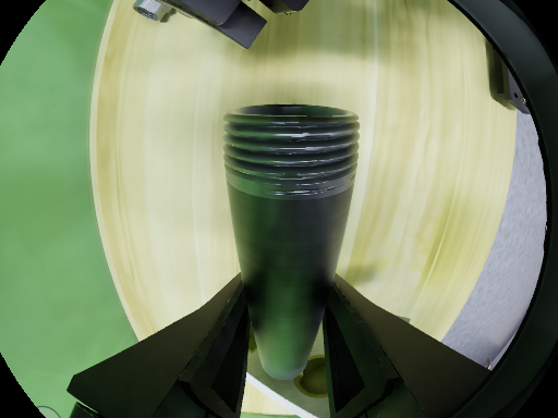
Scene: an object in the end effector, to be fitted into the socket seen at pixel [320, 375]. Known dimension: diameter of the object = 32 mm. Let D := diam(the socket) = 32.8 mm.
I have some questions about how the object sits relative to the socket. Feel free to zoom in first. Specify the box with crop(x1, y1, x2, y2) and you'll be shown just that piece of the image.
crop(160, 178, 400, 418)
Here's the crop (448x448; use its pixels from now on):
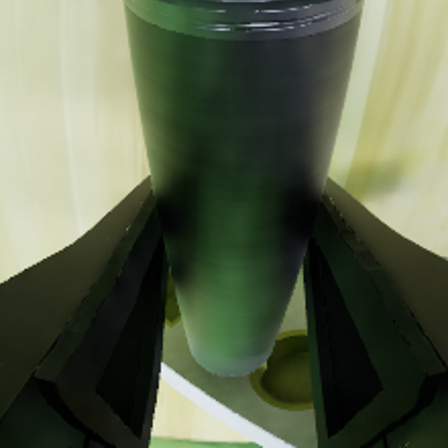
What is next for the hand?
Swing the object's back end 7° left and 16° farther from the camera, pivoting on its leading end. Move the object 23.5 mm right and 10.4 mm closer to the camera. Then slide it straight in.
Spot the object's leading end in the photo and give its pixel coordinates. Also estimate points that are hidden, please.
(231, 338)
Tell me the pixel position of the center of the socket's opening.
(299, 367)
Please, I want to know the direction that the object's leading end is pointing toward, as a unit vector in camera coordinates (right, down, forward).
[0.00, 0.85, 0.53]
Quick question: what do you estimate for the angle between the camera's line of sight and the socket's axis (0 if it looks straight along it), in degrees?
28°
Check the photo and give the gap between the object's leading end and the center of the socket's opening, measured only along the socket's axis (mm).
14.7 mm
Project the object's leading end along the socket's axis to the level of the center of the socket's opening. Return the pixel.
(236, 356)
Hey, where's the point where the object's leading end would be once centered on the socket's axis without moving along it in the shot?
(298, 350)
